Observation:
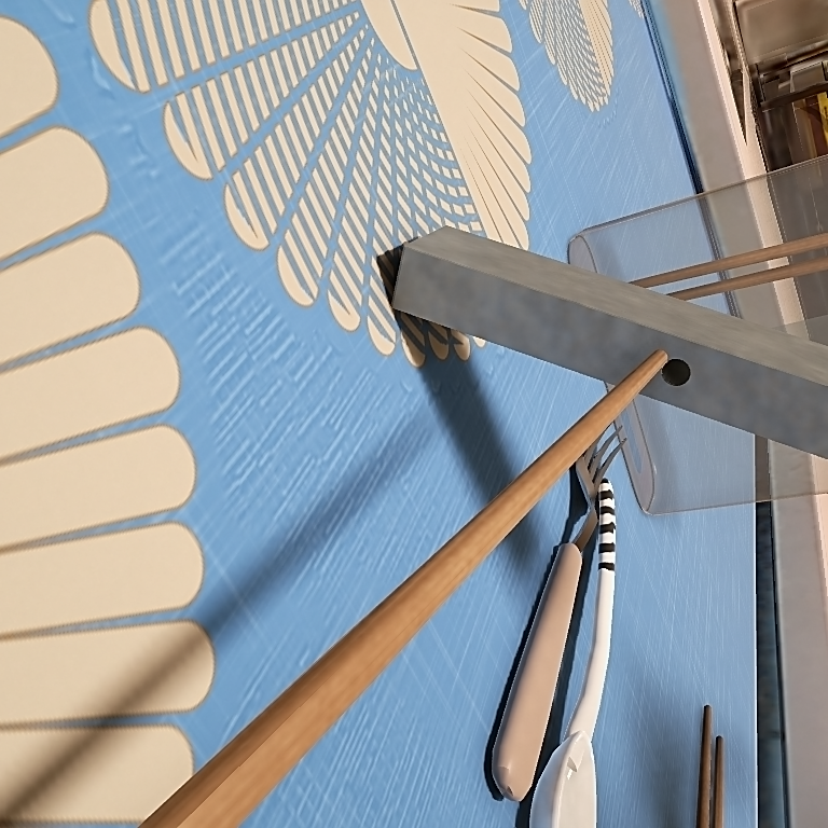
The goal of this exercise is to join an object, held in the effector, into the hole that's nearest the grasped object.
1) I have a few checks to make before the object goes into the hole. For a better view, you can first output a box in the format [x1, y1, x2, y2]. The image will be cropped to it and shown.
[610, 270, 750, 410]
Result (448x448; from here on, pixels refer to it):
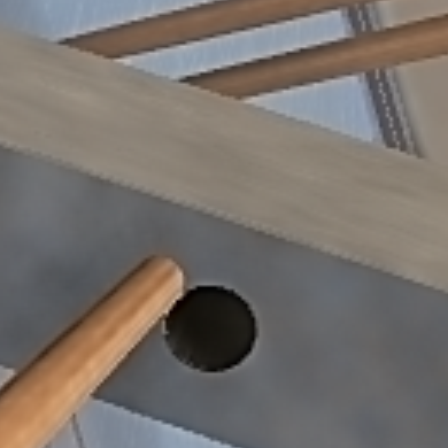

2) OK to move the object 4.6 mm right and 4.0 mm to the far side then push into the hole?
No. Tilt the object's tail end 9° right and 7° to the near side, pivoting on its leading end. Then make that move, and push it straight in.

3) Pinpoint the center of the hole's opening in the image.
(209, 329)

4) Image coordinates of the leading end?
(163, 275)

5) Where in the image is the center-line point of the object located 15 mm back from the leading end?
(92, 346)

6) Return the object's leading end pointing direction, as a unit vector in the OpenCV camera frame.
[0.54, -0.38, 0.76]

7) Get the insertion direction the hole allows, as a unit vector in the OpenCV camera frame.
[0.37, -0.35, 0.86]

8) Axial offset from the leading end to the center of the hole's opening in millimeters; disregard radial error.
4.2 mm
